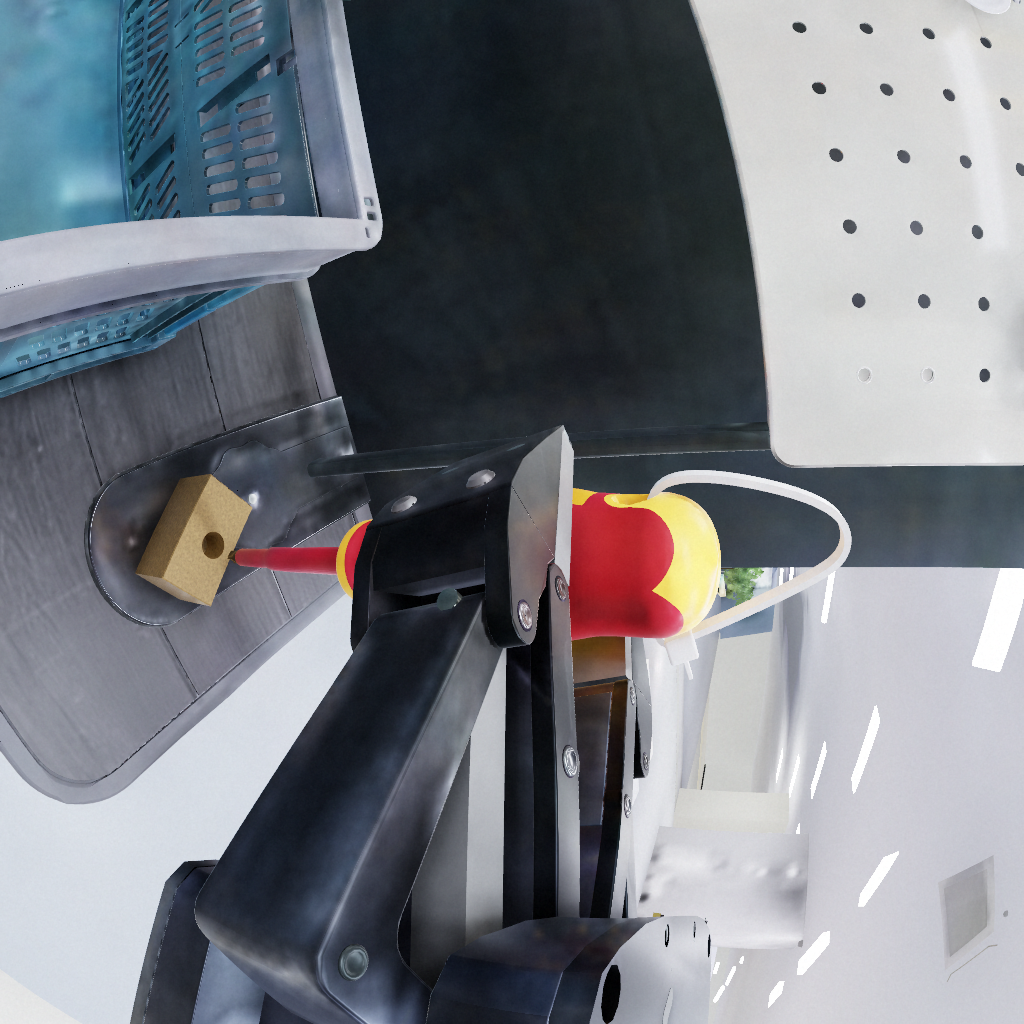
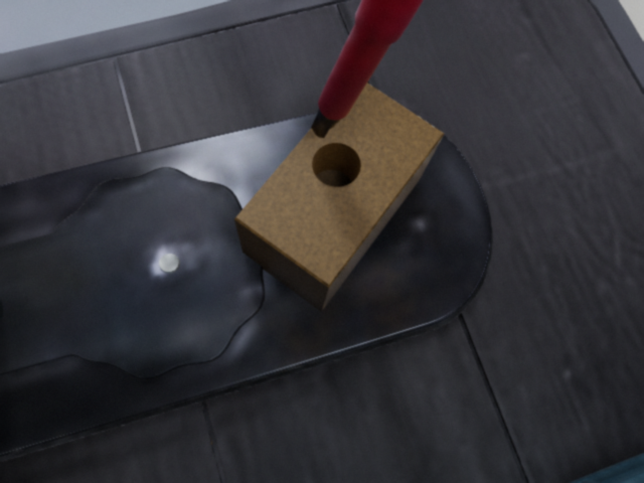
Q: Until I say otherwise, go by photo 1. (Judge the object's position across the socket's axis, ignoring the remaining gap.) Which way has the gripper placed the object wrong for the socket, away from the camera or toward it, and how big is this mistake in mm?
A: Away from the camera, 6.0 mm.
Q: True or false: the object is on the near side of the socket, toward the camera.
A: False
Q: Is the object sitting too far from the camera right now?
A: Yes
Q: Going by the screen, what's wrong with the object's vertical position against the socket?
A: It's low
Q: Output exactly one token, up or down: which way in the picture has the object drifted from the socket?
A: down
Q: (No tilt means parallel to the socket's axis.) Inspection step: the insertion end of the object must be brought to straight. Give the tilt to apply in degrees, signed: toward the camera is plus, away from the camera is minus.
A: 11°
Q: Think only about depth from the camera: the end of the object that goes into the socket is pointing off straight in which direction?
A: Away from the camera
